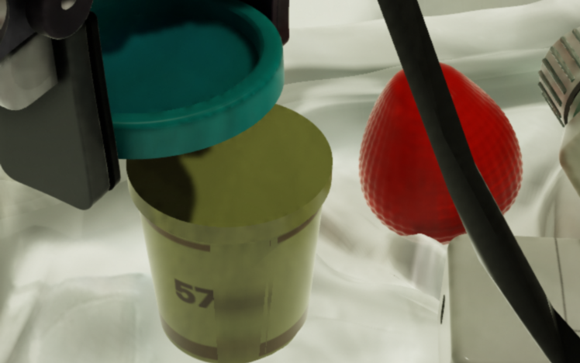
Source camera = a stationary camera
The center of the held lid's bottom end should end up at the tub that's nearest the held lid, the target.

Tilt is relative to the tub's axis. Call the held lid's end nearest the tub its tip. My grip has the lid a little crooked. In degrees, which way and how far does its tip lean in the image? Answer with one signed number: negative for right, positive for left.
-3°

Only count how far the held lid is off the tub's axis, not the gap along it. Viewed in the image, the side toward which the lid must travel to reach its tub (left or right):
Right

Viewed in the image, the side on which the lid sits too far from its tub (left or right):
Left

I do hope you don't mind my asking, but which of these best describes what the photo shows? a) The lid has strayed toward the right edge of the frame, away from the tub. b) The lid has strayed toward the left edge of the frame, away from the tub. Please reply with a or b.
b

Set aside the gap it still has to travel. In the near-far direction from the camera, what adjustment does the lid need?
Move it farther from the camera.

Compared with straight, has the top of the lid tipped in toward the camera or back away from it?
It has tipped 2 degrees back away from the camera.

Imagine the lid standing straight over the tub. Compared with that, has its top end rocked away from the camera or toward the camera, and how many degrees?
Away from the camera, 2 degrees.
